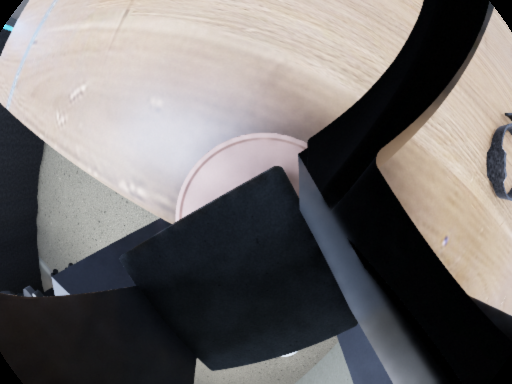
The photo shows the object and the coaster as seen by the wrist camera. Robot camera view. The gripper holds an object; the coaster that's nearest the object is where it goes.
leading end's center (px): (252, 239)
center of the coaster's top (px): (263, 228)
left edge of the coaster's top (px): (180, 214)
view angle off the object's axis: 21 degrees
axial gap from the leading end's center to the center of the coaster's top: 5 mm
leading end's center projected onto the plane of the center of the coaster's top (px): (253, 236)
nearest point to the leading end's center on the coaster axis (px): (263, 231)
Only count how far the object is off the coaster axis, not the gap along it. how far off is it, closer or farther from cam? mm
farther, 5 mm
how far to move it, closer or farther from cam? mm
closer, 5 mm
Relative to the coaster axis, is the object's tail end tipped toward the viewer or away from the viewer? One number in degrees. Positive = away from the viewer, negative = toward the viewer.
0
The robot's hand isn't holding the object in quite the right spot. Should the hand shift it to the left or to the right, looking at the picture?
It should shift it to the right.
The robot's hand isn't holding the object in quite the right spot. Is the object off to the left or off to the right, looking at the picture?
It's off to the left.
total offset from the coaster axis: 7 mm
